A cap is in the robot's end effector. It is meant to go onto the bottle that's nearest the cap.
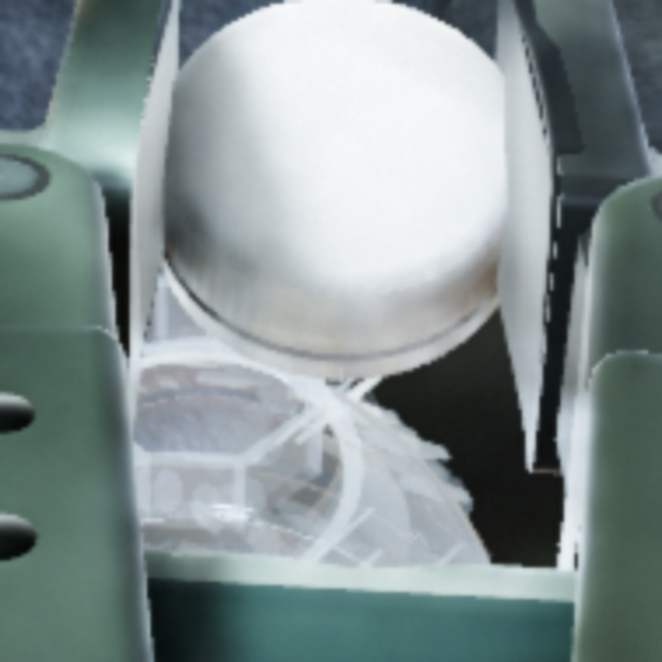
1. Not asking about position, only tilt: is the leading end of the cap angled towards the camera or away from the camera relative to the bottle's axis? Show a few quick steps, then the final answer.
If it were straight, the cap would be seen about 45° from end-on
It's seen about 35° from end-on
Its tail end leans 45 - 35 = 10° towards the camera, so its leading end points away from the camera
Answer: away
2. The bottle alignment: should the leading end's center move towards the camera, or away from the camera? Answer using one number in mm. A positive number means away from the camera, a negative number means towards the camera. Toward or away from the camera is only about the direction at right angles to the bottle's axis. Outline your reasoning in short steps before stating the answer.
Leading end at [336, 223], bottle at [198, 367]
Gap along the axis ≈ 22.1 mm
Pushed straight on, it lands at [324, 410]
Its miss has a component of 38.5 px towards the camera
Scale that way ≈ 8.98 px/mm
Offset = 38.5 / 8.98 = 4.3 mm
Answer: 4.3
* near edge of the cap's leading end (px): [335, 381]
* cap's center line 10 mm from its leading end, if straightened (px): [343, 127]
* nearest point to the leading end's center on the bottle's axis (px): [200, 179]
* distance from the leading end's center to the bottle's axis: 11.6 mm
